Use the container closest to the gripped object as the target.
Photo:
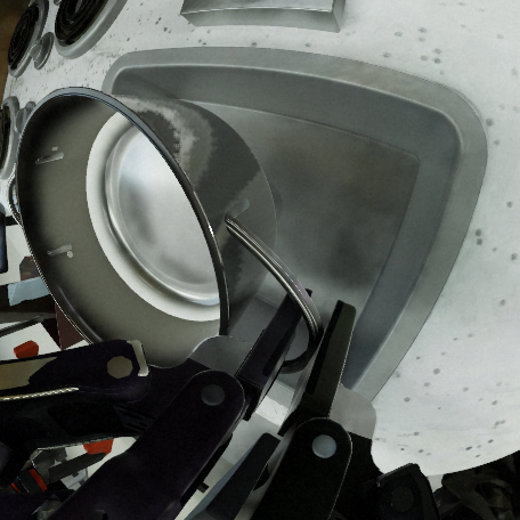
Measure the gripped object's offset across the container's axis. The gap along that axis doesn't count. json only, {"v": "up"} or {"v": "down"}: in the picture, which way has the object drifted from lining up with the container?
{"v": "down"}

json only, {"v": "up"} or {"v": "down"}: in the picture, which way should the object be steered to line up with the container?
{"v": "up"}

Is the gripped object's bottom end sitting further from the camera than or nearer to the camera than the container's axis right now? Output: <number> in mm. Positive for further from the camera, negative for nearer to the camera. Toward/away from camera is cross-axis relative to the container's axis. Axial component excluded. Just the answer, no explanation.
11

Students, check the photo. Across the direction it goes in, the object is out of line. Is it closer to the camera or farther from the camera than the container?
Farther

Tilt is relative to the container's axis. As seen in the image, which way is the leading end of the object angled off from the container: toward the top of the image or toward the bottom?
top

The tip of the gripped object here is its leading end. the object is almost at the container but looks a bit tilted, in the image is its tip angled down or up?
its tip is angled up.
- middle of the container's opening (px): (207, 206)
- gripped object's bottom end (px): (175, 211)
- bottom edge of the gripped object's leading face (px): (197, 295)
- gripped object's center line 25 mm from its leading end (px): (143, 227)
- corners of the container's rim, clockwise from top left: (116, 68), (467, 124), (335, 412), (85, 254)
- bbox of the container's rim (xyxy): [85, 68, 467, 412]
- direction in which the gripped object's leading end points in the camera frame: [0.52, -0.40, 0.75]
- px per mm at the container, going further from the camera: 1.5
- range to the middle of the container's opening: 15.6 cm
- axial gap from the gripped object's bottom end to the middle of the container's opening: 14 mm
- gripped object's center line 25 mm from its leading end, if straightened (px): (141, 215)
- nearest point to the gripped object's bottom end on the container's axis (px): (192, 207)
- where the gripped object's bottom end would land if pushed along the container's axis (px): (191, 210)
